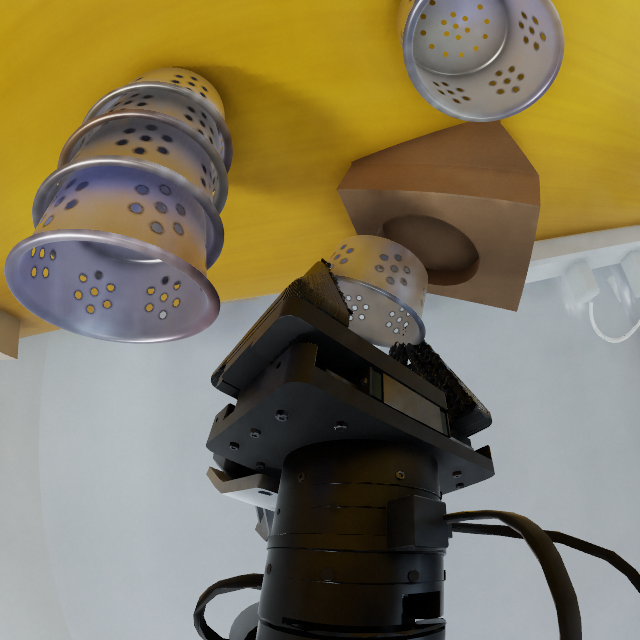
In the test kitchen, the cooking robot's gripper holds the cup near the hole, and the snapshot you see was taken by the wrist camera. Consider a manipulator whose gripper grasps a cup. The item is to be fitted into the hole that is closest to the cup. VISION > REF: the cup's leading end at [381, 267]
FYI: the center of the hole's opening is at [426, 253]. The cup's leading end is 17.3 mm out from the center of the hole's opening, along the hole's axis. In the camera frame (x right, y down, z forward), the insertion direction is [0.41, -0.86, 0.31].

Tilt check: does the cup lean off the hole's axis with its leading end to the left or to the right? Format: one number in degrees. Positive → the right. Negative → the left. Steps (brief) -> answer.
Leading end at [381, 267]
30 mm back along its center line: [364, 308]
If it were straight, that would be at [363, 308]
The difference has a component of 0.6 px to the right
At about 1.76 px/mm, that's 0.6 / 1.76 = 0.3 mm
Its back end leans asin(0.3 / 30) = 1° that way, so its leading end points to the left
So: -1

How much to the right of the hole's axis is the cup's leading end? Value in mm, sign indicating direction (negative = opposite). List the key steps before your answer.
Leading end at [381, 267], hole at [426, 253]
Gap along the axis ≈ 17.3 mm
Pushed straight in, it lands at [390, 246]
Its miss has a component of 37.1 px to the left
Scale that way ≈ 1.6 px/mm
Offset = 37.1 / 1.6 = 23.2 mm
So: -23.2

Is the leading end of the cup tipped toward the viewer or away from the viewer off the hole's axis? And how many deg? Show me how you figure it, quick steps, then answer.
If it were straight, the cup would be seen about 58° from end-on
It's seen about 57° from end-on
Its back end leans 58 - 57 = 1° toward the viewer, so its leading end points away from the viewer
So: 1° away

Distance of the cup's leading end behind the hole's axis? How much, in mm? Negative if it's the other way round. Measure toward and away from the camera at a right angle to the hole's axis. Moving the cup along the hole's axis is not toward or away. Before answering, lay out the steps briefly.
Leading end at [381, 267], hole at [426, 253]
Gap along the axis ≈ 17.3 mm
Pushed straight in, it lands at [390, 246]
Its miss has a component of 6.0 px away from the viewer
Scale that way ≈ 0.94 px/mm
Offset = 6.0 / 0.94 = 6.4 mm
So: 6.4
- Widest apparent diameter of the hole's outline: 108 px
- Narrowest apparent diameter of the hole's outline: 65 px
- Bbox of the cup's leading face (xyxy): [336, 233, 428, 295]
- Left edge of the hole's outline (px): [376, 234]
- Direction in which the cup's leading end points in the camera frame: [0.40, -0.85, 0.34]
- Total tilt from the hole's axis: 2°
